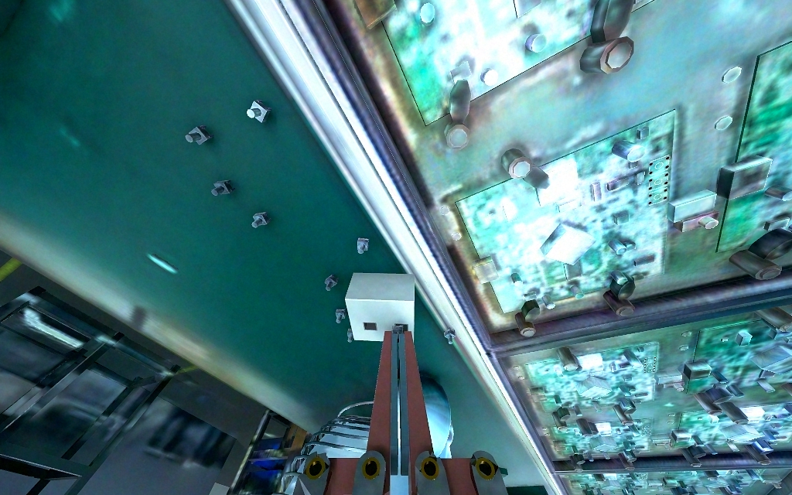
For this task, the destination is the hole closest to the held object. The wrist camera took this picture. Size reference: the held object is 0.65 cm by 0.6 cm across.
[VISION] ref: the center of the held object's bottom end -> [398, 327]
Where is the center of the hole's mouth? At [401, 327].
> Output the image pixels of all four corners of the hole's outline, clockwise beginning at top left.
[395, 324], [407, 324], [407, 331], [396, 330]
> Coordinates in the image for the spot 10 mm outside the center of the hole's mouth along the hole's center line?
[400, 341]
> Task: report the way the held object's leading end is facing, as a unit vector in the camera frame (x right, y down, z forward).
[0.02, -0.42, 0.91]
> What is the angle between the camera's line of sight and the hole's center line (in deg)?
54°
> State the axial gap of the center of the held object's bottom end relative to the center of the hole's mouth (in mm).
2 mm
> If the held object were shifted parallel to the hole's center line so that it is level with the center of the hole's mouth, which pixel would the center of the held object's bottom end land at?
[398, 325]
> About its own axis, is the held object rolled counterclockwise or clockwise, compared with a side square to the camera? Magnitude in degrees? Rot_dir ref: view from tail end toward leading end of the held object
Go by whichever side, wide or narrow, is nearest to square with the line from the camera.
Can't tell exactly from this view: somewhere between 3° counterclockwise and 40° counterclockwise. A closer look or another angle would help.
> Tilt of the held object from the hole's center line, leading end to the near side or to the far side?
Far side
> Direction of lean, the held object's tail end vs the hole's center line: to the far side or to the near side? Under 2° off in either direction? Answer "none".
Near side
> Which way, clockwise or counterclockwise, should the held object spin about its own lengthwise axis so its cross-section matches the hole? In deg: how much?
Unclear from this view: probably between 11° clockwise and 26° counterclockwise. I'd look again from closer, or from another side.
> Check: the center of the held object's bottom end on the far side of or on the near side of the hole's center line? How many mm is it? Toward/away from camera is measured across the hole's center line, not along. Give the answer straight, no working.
Near side, 2 mm
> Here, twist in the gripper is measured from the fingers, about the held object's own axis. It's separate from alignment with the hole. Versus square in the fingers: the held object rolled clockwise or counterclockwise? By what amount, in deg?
Unclear from this view: somewhere between 14° clockwise and 23° counterclockwise. A closer look or another angle would help.
